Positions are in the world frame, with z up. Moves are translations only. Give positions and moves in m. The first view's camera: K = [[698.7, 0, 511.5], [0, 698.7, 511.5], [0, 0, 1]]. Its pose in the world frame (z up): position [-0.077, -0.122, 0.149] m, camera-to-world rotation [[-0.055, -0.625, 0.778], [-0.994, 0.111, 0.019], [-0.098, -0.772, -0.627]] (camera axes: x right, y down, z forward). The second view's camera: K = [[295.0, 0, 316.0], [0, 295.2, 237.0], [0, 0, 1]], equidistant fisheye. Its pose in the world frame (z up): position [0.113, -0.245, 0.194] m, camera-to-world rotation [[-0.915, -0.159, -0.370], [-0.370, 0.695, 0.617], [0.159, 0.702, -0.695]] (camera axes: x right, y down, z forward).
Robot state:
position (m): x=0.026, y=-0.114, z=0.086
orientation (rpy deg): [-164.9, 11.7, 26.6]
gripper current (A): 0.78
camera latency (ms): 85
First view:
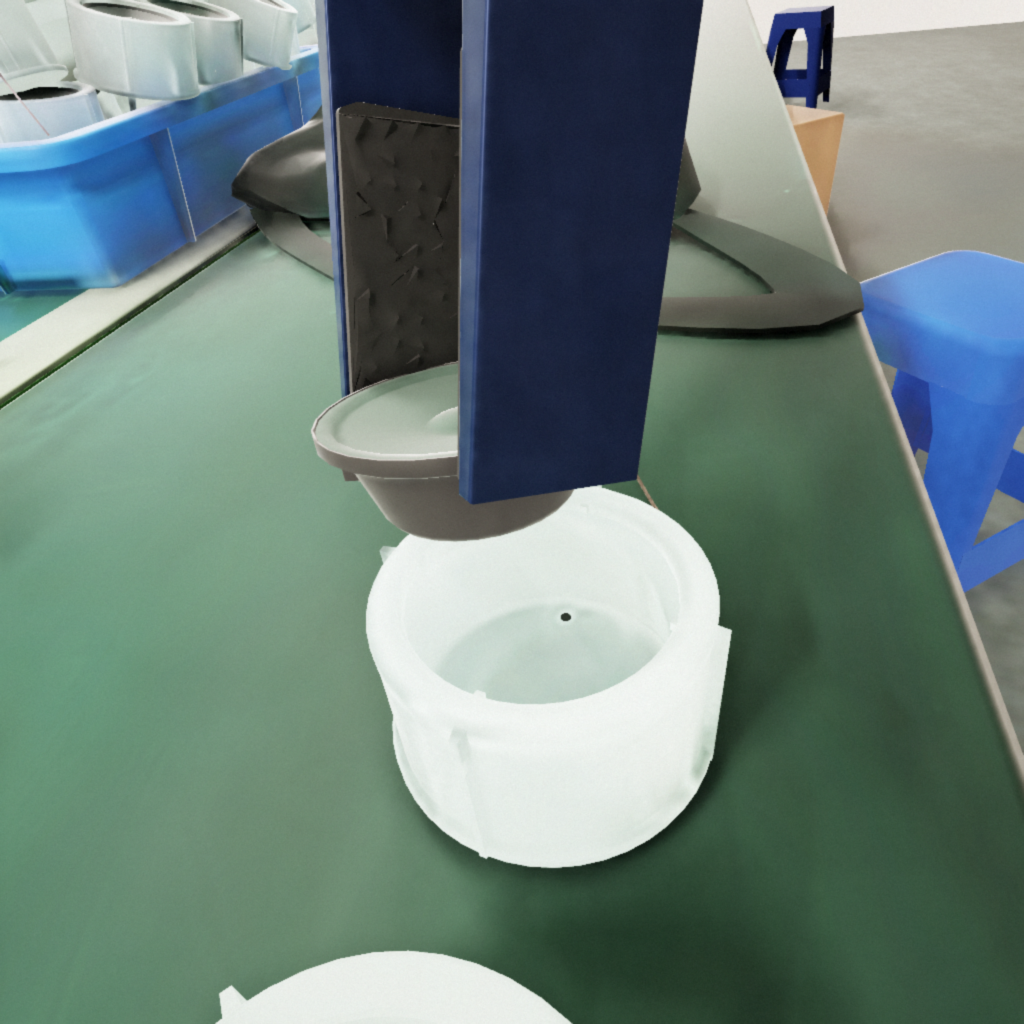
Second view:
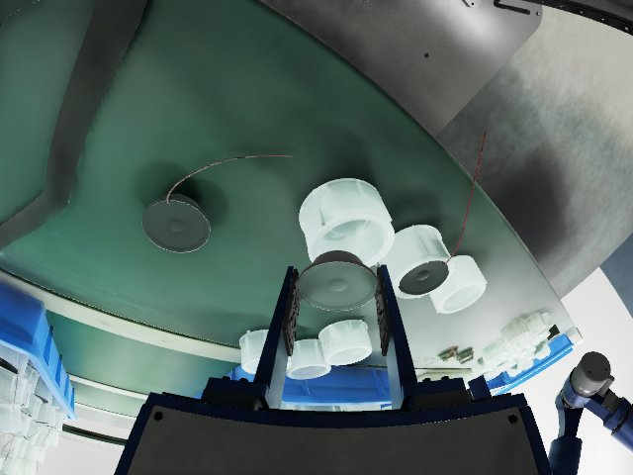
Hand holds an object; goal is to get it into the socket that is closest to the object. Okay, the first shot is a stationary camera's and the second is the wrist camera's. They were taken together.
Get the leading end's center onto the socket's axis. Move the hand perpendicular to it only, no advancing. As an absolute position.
x=0.015, y=-0.122, z=0.086
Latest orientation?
[-164.9, 11.7, 26.6]
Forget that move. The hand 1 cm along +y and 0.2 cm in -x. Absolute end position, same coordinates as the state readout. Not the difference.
x=0.024, y=-0.104, z=0.086
